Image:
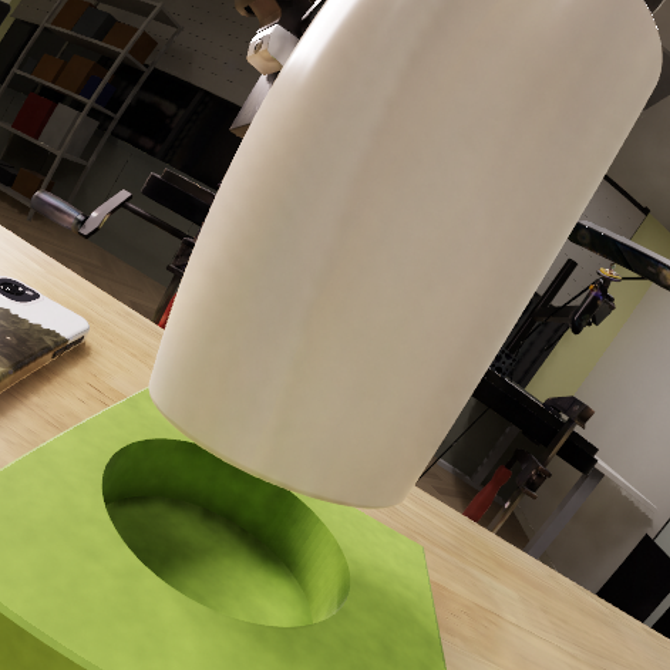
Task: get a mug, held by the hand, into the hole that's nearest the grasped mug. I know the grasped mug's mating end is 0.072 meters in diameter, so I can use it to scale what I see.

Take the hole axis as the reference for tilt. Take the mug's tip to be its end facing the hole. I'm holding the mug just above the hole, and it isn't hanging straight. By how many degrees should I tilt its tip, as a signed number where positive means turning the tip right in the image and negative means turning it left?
-7°
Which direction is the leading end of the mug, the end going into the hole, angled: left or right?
right
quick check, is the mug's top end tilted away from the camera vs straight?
yes
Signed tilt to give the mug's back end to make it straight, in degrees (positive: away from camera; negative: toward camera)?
-5°
